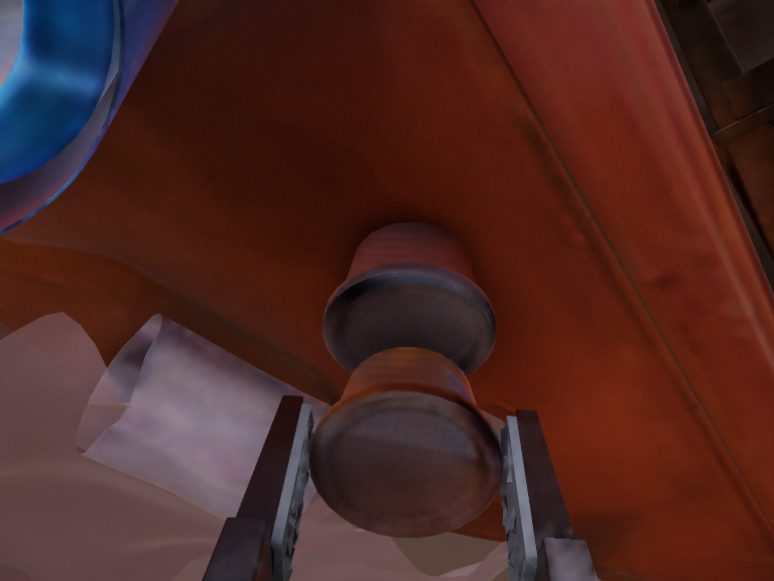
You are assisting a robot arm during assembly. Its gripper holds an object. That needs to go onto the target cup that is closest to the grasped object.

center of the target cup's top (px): [408, 338]
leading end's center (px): [408, 396]
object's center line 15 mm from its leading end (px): [406, 438]
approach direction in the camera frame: [0.04, -0.70, 0.71]
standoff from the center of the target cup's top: 8.1 mm
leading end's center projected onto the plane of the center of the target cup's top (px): [409, 370]

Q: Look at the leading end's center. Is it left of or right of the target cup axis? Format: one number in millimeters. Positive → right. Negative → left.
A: 0.4

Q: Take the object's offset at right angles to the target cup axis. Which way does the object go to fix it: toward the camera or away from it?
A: Toward the camera, 11.6 mm.

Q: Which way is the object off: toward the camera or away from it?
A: Away from the camera, 11.6 mm.

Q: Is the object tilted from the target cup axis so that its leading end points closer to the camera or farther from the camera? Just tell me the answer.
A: farther

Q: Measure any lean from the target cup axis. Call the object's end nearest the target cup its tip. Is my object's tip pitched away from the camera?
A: Yes.
